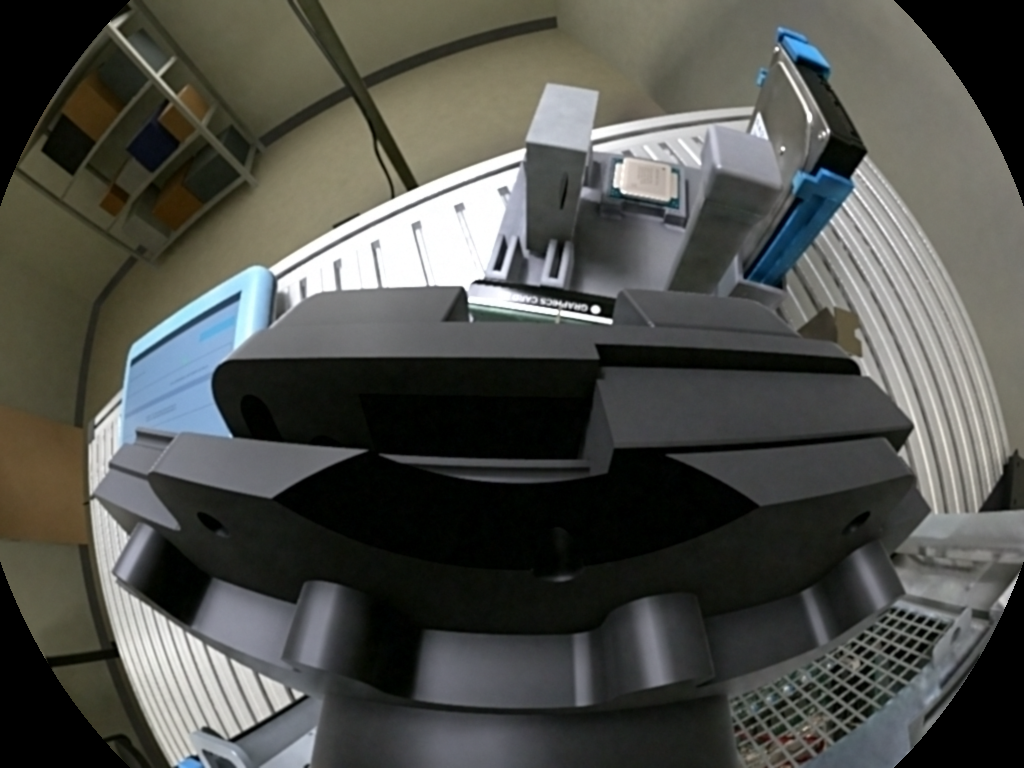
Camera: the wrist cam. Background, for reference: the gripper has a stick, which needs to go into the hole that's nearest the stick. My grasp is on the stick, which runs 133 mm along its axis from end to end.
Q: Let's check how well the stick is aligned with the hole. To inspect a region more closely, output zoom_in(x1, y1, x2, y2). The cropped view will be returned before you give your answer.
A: zoom_in(470, 100, 780, 410)
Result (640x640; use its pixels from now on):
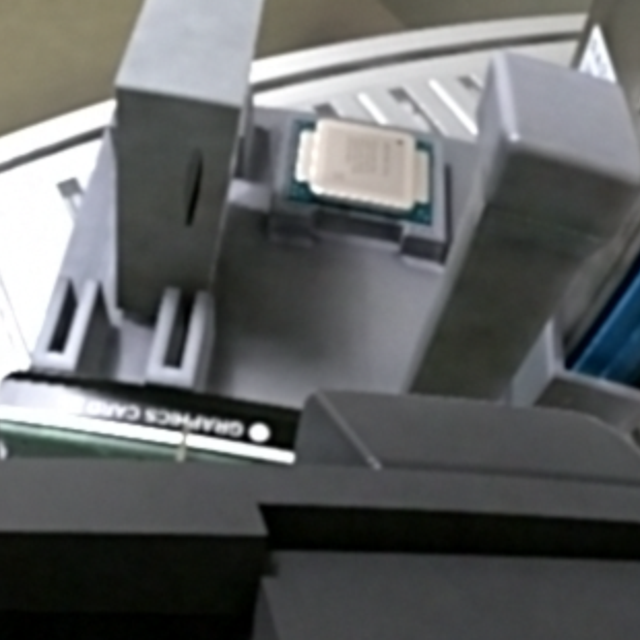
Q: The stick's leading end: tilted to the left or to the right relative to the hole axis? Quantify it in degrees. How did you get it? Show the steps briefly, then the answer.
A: Leading end at (181, 456)
10 mm back along its center line: (171, 499)
If it were straight, that would be at (171, 499)
The difference has a component of 0.0 px to the right
At about 4.84 px/mm, that's 0.0 / 4.84 = 0.0 mm
Its tail end leans asin(0.0 / 10) = 0° that way
Answer: 0°
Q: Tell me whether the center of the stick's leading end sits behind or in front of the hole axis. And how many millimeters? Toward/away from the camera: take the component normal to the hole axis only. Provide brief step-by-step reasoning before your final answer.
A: Leading end at (181, 456), hole at (191, 189)
Gap along the axis ≈ 81.9 mm
Pushed straight in, it lands at (237, 179)
Its miss has a component of 19.4 px toward the viewer
Scale that way ≈ 2.51 px/mm
Offset = 19.4 / 2.51 = 7.7 mm
Answer: 7.7 mm in front
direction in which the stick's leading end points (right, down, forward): [0.23, -0.95, 0.22]
